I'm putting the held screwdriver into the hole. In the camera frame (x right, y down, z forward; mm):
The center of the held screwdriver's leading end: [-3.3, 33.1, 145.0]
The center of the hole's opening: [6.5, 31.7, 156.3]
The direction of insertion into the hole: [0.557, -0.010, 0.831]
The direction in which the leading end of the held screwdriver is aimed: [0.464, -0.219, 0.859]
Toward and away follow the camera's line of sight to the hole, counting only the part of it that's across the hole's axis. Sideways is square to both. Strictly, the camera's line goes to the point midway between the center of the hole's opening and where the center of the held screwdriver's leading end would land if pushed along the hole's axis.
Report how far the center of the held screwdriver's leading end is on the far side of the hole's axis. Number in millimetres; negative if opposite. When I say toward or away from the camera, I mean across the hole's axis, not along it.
2.3
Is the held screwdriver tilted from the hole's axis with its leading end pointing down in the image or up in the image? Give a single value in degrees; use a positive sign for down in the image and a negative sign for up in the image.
-13.3
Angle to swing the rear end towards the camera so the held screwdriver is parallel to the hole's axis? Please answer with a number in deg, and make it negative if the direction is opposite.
-0.4
